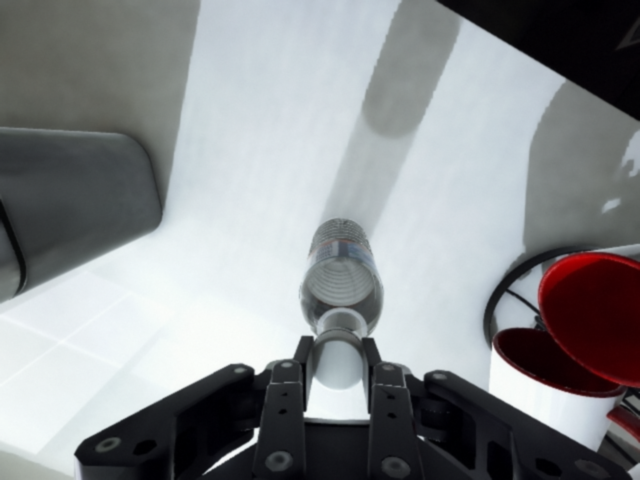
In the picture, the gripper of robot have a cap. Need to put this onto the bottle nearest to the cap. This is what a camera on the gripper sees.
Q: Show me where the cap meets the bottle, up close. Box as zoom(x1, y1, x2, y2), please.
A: zoom(260, 280, 390, 410)
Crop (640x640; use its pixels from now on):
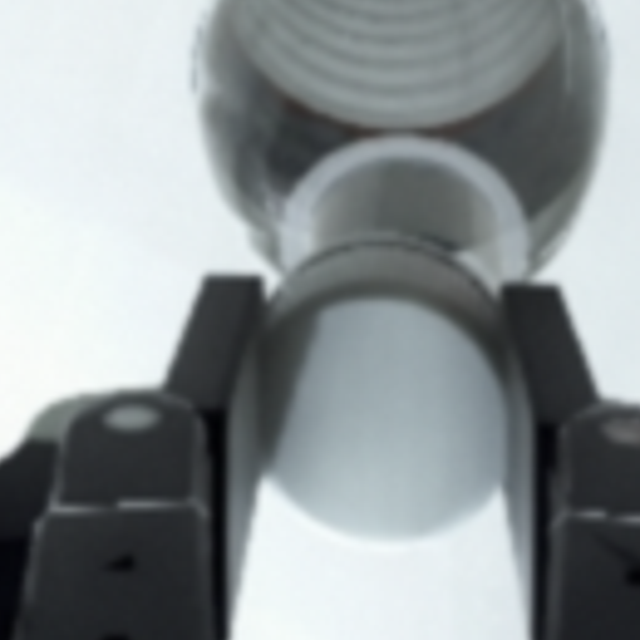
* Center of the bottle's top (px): (403, 250)
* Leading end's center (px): (383, 360)
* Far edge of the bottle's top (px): (404, 354)
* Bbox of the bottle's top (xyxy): [280, 141, 528, 353]
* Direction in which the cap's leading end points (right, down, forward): [0.09, -0.05, 1.00]
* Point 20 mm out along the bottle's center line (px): (405, 353)
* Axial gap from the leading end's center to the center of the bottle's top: 20.5 mm
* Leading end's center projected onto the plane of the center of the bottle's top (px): (384, 254)
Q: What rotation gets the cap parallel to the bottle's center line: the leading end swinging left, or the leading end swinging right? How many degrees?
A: 1 degree left
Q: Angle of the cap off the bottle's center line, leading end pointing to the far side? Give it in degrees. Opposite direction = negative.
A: 15
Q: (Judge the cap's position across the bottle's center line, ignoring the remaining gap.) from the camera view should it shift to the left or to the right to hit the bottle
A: to the right
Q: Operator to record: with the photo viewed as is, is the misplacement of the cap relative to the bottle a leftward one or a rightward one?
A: Leftward
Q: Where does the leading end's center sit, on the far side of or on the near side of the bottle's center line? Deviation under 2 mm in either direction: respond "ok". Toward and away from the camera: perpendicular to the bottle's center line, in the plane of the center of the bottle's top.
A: ok
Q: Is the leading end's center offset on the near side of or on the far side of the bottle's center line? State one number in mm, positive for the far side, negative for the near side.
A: 0.7
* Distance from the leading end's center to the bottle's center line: 2.6 mm
